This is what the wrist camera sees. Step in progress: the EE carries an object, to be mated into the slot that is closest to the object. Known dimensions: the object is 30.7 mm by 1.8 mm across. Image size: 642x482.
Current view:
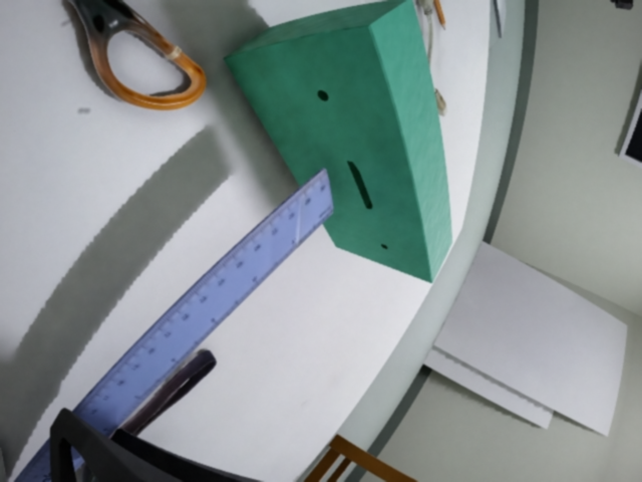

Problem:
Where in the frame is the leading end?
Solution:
(330, 190)
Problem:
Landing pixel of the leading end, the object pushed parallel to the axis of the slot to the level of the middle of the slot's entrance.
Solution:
(343, 172)
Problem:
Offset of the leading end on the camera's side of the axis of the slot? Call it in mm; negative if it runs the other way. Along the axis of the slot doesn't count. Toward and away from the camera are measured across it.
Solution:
0.9
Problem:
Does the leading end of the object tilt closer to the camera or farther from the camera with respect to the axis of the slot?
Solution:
Farther
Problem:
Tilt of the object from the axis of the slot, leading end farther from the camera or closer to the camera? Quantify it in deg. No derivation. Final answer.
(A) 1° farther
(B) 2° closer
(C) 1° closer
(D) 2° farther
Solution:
D
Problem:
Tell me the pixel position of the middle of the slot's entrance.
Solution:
(361, 187)
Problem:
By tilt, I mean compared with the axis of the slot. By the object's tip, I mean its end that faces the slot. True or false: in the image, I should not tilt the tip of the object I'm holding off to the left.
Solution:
False
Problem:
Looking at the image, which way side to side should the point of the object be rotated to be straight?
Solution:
Left
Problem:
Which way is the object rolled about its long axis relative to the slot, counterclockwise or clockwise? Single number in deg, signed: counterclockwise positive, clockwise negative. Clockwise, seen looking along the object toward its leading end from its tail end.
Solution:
-11
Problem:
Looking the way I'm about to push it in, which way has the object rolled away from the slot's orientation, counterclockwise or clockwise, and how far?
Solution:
Clockwise, 11°.
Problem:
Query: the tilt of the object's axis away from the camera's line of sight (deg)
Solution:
61°
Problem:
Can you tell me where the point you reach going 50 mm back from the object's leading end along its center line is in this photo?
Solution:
(254, 261)
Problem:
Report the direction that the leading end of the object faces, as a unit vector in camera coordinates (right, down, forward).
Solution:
[0.66, -0.66, 0.36]
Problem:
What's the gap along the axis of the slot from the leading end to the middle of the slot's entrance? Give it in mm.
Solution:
12.4 mm
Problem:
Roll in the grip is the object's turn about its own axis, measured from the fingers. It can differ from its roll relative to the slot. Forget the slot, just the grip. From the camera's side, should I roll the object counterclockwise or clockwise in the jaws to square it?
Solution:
counterclockwise
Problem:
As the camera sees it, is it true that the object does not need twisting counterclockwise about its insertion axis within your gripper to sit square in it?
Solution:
No
